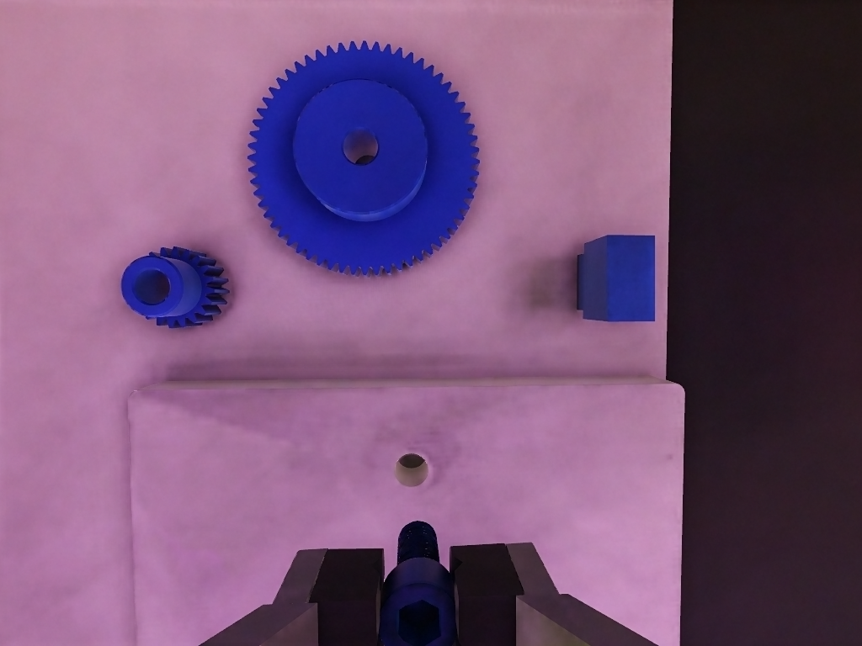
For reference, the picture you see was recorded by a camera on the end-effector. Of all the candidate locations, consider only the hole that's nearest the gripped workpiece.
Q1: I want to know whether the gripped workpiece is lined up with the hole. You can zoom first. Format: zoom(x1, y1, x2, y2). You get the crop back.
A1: zoom(290, 386, 550, 646)
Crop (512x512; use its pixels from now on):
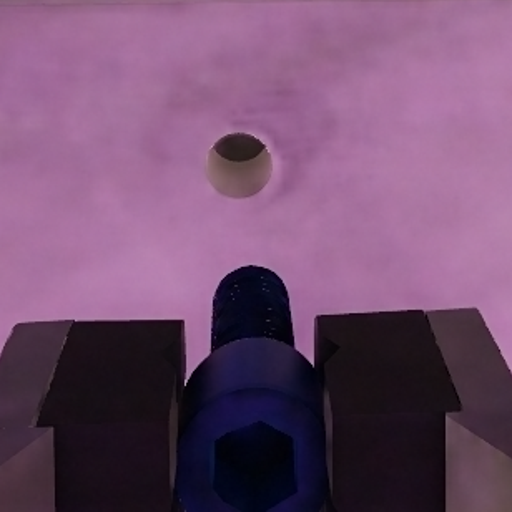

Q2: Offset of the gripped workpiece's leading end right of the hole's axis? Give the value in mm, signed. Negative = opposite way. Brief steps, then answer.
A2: Leading end at [251, 300], hole at [238, 165]
Gap along the axis ≈ 27.4 mm
Pushed straight in, it lands at [249, 198]
Its miss has a component of 9.9 px right
Scale that way ≈ 7.28 px/mm
Offset = 9.9 / 7.28 = 1.4 mm
So: 1.4

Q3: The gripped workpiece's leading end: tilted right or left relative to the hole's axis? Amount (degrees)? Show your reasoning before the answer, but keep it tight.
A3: Leading end at [251, 300]
20 mm back along its center line: [251, 412]
If it were straight, that would be at [253, 420]
The difference has a component of 1.5 px left
At about 11.68 px/mm, that's 1.5 / 11.68 = 0.1 mm
Its tail end leans asin(0.1 / 20) = 0° that way
So: 0°

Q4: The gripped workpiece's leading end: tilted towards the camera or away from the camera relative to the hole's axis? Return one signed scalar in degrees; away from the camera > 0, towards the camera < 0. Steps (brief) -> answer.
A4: If it were straight, the gripped workpiece would be seen about 28° from end-on
It's seen about 26° from end-on
Its tail end leans 28 - 26 = 2° towards the camera, so its leading end points away from the camera
So: 2

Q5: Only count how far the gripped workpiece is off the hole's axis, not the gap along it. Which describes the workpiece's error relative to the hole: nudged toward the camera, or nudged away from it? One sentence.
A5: It's nudged away from the camera.

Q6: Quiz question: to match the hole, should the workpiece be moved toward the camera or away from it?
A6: Toward it

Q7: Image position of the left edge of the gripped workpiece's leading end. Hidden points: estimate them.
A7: [212, 301]

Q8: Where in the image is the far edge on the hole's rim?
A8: [239, 198]

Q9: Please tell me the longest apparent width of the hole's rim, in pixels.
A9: 66

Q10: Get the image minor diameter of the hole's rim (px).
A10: 63
